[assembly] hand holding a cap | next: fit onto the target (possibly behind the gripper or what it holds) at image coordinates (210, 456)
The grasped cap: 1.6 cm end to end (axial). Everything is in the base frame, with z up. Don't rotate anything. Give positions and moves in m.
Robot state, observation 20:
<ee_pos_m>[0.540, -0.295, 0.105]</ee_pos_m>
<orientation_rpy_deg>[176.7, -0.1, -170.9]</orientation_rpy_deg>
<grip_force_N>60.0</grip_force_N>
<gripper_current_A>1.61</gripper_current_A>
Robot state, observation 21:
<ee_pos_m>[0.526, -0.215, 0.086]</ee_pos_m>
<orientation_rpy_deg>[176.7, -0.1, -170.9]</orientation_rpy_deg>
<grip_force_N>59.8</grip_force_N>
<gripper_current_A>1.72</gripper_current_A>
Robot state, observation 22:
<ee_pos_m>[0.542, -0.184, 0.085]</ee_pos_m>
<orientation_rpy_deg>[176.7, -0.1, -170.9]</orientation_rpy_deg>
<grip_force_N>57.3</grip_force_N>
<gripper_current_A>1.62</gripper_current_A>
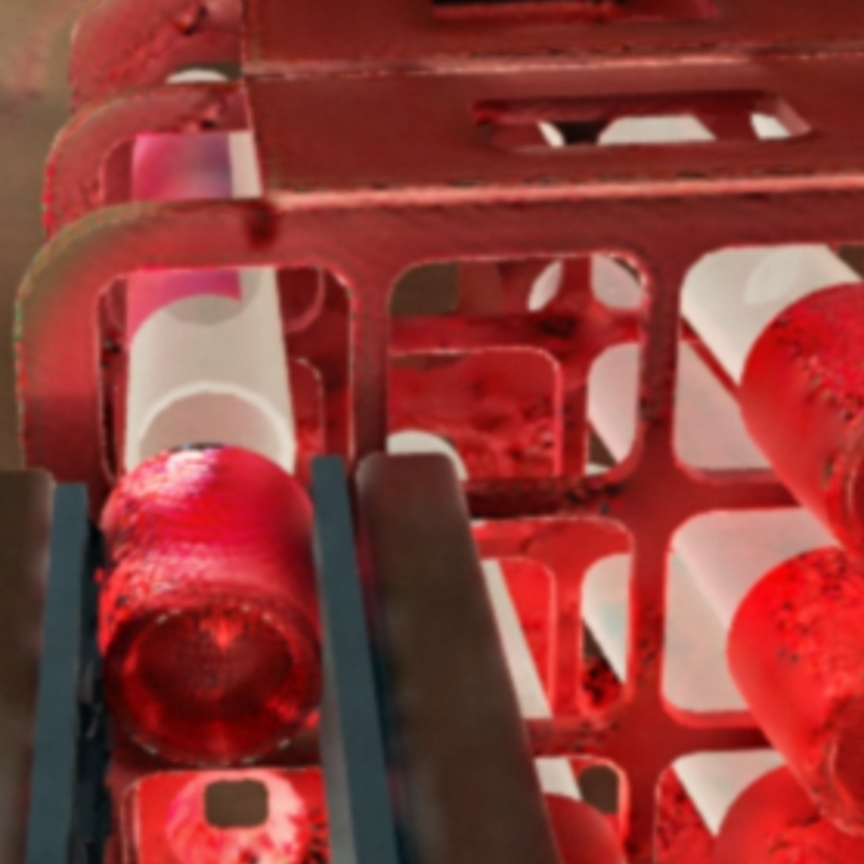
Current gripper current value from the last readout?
1.62 A
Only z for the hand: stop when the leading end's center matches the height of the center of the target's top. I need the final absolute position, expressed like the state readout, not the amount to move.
[0.542, -0.184, 0.083]
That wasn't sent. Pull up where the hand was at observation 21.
[0.526, -0.215, 0.086]
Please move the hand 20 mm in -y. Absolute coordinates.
[0.542, -0.204, 0.085]
